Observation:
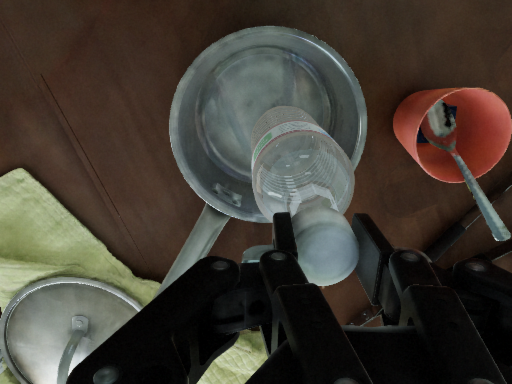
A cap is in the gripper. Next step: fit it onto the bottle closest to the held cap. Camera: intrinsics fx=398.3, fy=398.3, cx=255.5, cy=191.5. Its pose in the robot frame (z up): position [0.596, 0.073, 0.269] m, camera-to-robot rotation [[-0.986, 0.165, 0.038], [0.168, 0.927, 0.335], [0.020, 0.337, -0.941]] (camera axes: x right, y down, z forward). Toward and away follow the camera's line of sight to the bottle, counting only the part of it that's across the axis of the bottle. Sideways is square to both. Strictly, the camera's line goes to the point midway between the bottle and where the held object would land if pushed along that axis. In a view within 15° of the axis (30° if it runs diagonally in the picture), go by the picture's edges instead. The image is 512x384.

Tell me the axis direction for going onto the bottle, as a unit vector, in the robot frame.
[0.00, 0.00, -1.00]
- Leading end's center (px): [316, 237]
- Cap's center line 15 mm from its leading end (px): [323, 253]
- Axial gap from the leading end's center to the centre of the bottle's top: 33.5 mm
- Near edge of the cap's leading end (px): [305, 207]
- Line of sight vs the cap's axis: 28 degrees
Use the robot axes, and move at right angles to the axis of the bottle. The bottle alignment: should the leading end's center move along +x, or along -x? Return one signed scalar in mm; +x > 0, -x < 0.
-4.4
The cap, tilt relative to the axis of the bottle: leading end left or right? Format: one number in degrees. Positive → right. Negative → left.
0
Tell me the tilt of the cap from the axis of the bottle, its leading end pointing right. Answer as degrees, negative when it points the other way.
0
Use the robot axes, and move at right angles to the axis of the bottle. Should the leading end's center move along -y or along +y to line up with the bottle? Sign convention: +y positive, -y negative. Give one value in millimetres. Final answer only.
3.9
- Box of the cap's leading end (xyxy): [282, 205, 351, 267]
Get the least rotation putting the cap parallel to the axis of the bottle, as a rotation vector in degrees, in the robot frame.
[0, 0, 0]
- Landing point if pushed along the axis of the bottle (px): [306, 208]
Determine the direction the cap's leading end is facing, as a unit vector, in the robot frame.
[0.00, 0.00, -1.00]
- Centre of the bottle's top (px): [315, 213]
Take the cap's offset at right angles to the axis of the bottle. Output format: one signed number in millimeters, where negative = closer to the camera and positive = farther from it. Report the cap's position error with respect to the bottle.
-4.8
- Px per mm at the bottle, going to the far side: 1.8
